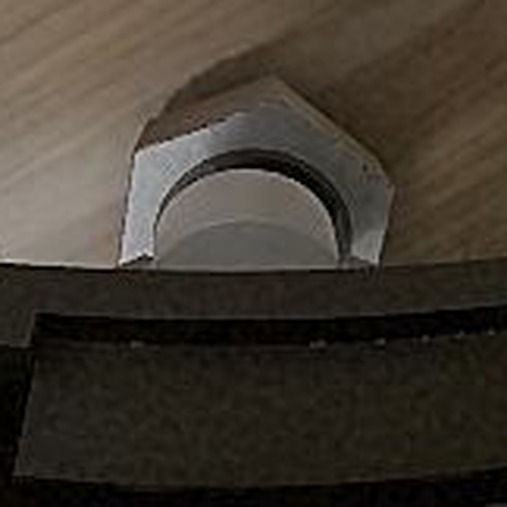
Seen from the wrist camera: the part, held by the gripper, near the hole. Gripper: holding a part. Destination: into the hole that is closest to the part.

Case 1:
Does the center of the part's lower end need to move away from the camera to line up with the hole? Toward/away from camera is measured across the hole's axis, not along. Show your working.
Leading end at (244, 245), hole at (253, 243)
Gap along the axis ≈ 15.7 mm
Pushed straight in, it lands at (243, 219)
Its miss has a component of 23.5 px toward the camera
Scale that way ≈ 4.03 px/mm
Offset = 23.5 / 4.03 = 5.8 mm
Answer: Yes
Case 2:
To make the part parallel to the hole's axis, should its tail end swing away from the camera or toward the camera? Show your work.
If it were straight, the part would be seen about 22° from end-on
It's seen about 35° from end-on
Its tail end leans 35 - 22 = 13° away from the camera, so its leading end points toward the camera
Answer: Toward
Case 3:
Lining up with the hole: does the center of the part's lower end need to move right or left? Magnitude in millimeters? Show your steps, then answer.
Leading end at (244, 245), hole at (253, 243)
Gap along the axis ≈ 15.7 mm
Pushed straight in, it lands at (243, 219)
Its miss has a component of 8.1 px left
Scale that way ≈ 4.42 px/mm
Offset = 8.1 / 4.42 = 1.8 mm
Answer: Right, 1.8 mm
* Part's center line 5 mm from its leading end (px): (245, 259)
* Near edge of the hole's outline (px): (249, 156)
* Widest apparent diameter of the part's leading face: 179 px
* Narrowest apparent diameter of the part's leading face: 143 px
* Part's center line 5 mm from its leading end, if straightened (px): (244, 254)
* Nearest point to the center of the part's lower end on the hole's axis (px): (254, 270)
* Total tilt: 13 degrees
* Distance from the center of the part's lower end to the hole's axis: 6.1 mm
